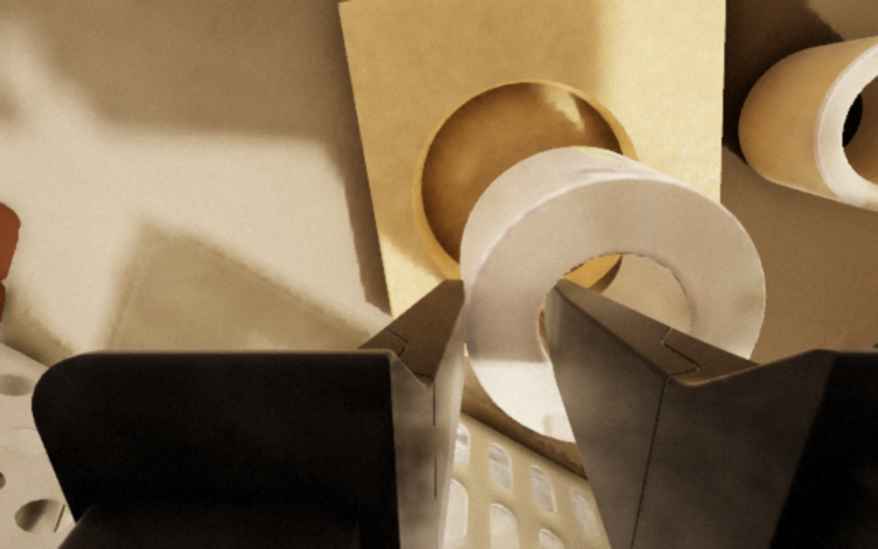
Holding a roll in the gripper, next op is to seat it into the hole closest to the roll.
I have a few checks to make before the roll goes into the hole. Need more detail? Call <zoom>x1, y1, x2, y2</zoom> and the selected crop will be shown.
<zoom>350, 20, 860, 530</zoom>
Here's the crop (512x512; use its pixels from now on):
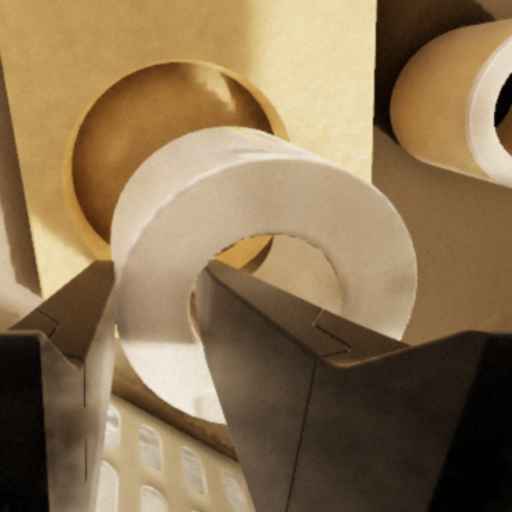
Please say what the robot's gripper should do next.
Swing the roll's rear end 5 degrees to the left and 3 degrees toward the top of the picture, pivoting on its leading end. Shift the roll 12.6 mm to the left and 14.1 mm toward the top of the picture. Then push it straight in.
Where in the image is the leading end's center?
(219, 237)
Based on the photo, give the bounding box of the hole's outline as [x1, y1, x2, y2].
[62, 59, 293, 287]
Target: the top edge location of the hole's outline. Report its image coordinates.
(181, 59)
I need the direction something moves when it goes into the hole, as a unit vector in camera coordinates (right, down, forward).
[0.11, -0.31, 0.94]
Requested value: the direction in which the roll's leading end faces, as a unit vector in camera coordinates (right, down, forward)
[0.02, -0.36, 0.93]
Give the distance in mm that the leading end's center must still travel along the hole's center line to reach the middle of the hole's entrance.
Unclear when looking along the axis: probably 4 to 20 mm. A look from the side would help.
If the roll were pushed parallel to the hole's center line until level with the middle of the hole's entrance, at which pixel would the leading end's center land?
(216, 230)
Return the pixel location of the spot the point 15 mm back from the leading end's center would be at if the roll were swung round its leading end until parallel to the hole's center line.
(226, 254)
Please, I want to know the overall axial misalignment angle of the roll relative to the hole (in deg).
6
